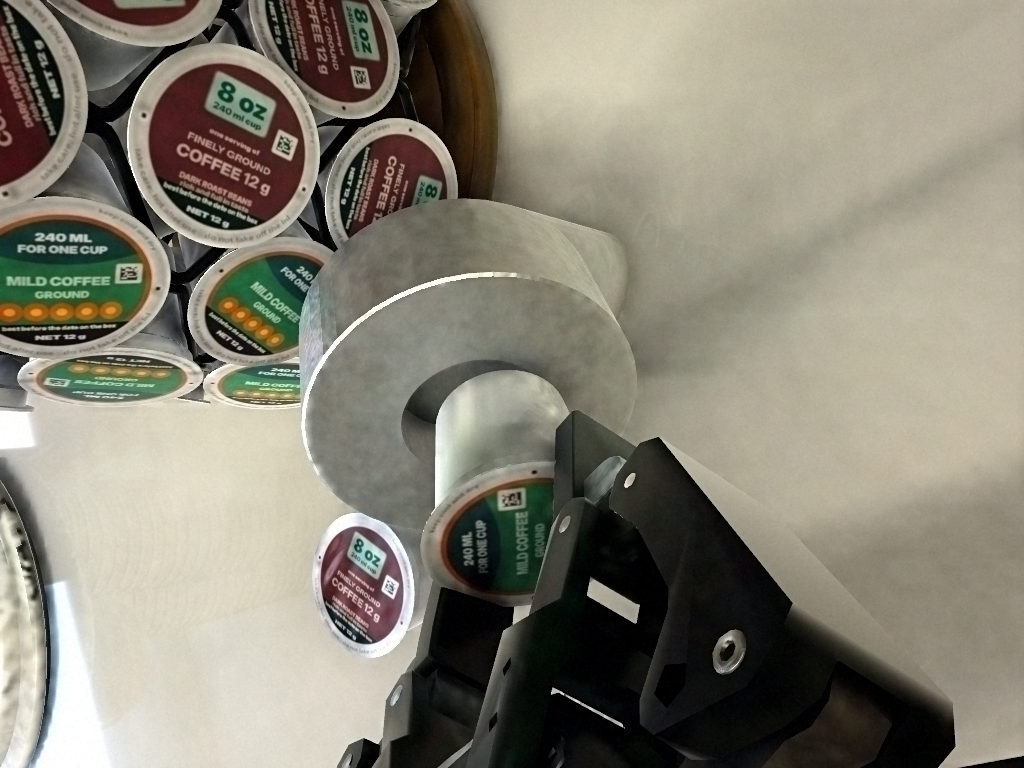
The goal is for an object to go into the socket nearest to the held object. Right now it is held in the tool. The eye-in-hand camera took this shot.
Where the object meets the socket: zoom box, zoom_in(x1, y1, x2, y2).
zoom_in(310, 270, 650, 610)
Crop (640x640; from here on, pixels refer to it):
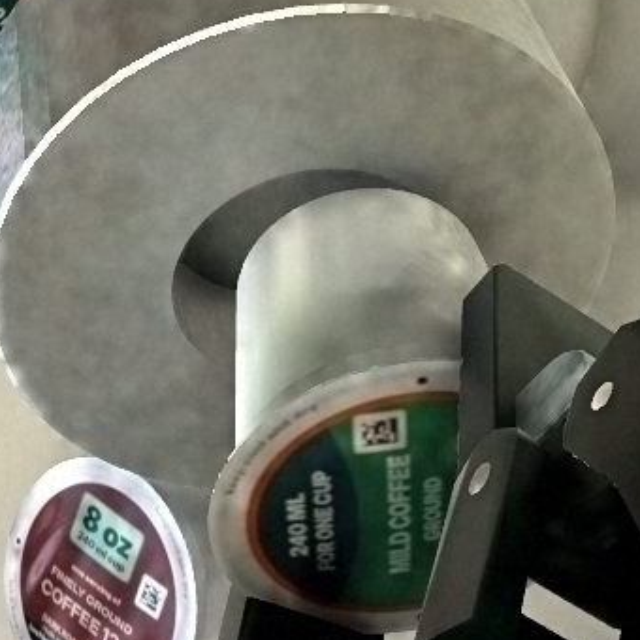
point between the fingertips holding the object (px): [427, 440]
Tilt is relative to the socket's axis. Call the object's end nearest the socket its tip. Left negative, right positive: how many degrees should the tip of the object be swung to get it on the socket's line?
-3°
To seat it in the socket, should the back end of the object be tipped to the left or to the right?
right
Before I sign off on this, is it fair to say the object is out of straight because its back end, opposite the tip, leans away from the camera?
No
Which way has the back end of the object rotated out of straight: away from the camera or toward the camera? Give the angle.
Toward the camera, 2°
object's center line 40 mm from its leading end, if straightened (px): [422, 483]
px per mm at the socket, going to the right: 6.8
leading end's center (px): [358, 278]
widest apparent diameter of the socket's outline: 282 px
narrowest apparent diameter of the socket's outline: 206 px
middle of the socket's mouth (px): [312, 280]
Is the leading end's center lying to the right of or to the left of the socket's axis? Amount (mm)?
right, 7 mm
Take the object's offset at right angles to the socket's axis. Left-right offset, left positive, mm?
-7 mm
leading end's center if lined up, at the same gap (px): [314, 289]
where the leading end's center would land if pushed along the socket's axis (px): [355, 269]
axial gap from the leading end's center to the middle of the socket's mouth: 2 mm
